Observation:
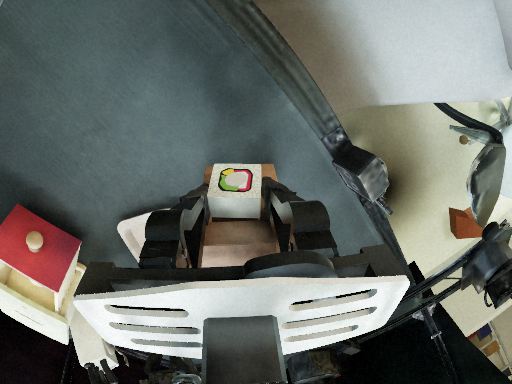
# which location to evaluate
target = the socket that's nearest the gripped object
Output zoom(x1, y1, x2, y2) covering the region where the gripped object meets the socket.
zoom(190, 130, 300, 240)
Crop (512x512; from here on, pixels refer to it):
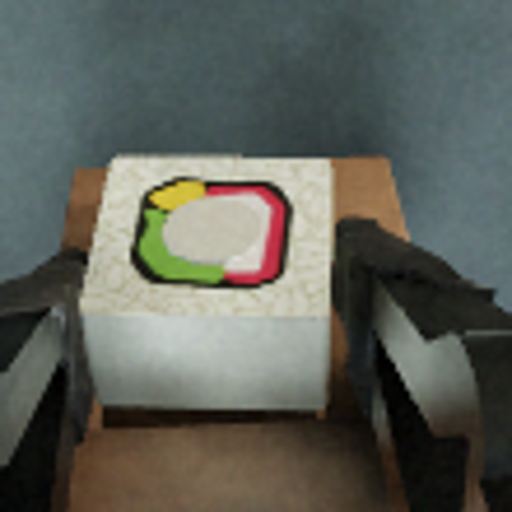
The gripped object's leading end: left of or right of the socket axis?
right
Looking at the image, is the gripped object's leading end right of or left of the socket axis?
right
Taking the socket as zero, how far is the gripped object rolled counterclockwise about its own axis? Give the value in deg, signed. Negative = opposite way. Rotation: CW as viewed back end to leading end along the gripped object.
-5
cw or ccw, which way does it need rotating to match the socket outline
ccw
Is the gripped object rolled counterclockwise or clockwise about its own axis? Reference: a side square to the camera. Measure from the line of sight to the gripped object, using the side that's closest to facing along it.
clockwise
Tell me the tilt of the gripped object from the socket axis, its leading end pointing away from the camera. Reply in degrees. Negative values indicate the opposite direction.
8
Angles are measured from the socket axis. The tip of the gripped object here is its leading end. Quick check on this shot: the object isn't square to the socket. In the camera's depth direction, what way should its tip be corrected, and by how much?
Toward the camera, 8°
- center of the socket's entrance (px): [204, 348]
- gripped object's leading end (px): [218, 326]
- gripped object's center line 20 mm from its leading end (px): [212, 237]
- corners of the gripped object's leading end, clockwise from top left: [124, 250], [328, 253], [327, 413], [95, 408]
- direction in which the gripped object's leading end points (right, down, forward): [-0.01, 0.72, 0.70]
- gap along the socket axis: 5 mm
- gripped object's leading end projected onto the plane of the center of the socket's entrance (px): [219, 347]
